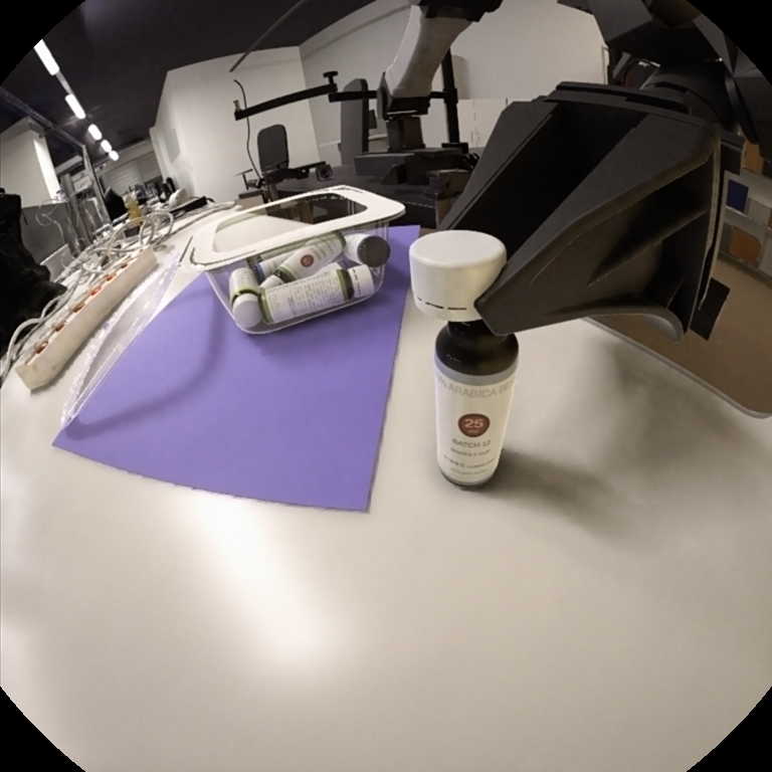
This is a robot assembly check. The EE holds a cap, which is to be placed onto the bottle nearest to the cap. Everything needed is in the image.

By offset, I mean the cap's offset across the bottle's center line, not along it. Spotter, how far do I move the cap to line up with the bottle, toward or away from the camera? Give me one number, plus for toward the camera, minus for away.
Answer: -4.0 mm

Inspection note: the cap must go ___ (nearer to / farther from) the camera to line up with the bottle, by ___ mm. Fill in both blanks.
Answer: Farther from, 4.0 mm

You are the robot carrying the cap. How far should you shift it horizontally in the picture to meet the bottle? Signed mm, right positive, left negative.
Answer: +4.9 mm
